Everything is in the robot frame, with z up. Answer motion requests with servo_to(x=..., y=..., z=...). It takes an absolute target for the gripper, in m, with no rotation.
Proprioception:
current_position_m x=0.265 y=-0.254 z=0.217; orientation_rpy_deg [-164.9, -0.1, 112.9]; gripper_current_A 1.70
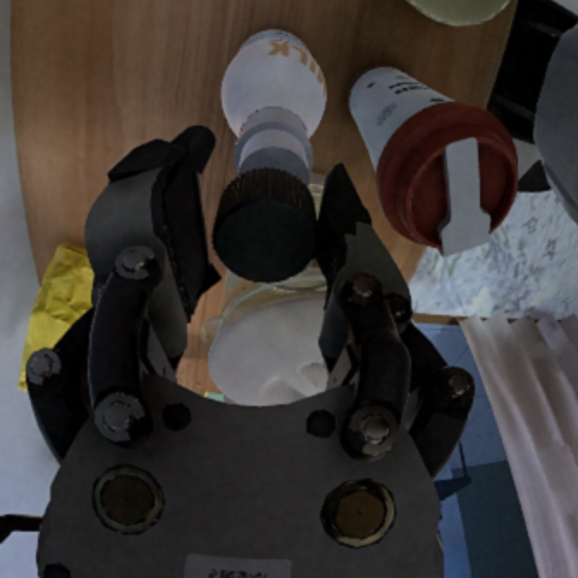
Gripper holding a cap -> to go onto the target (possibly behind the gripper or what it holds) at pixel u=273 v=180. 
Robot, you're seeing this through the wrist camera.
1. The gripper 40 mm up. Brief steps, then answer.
Now at x=0.265 y=-0.254 z=0.217
Move by x=0.000 y=0.000 z=0.040
x: 0.265 + 0.000 = 0.265
y: -0.254 + 0.000 = -0.254
z: 0.217 + 0.040 = 0.257
Answer: servo_to(x=0.265, y=-0.254, z=0.257)
